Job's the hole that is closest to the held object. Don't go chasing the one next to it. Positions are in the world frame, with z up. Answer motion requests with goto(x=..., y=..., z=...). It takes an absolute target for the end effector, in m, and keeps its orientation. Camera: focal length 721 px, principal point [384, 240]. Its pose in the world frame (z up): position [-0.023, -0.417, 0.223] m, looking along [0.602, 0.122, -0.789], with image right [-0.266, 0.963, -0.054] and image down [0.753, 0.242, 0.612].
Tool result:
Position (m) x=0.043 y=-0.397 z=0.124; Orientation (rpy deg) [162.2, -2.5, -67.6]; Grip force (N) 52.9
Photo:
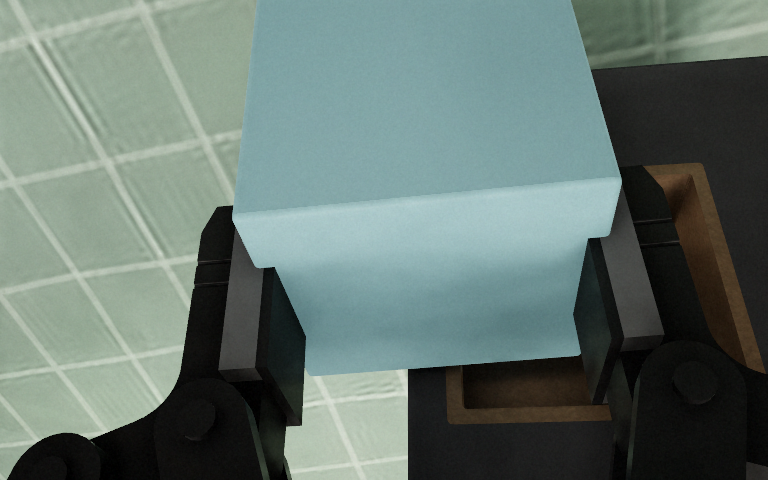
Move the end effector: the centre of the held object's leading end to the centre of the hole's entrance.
goto(x=0.038, y=-0.366, z=0.127)
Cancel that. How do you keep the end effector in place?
goto(x=0.043, y=-0.397, z=0.124)
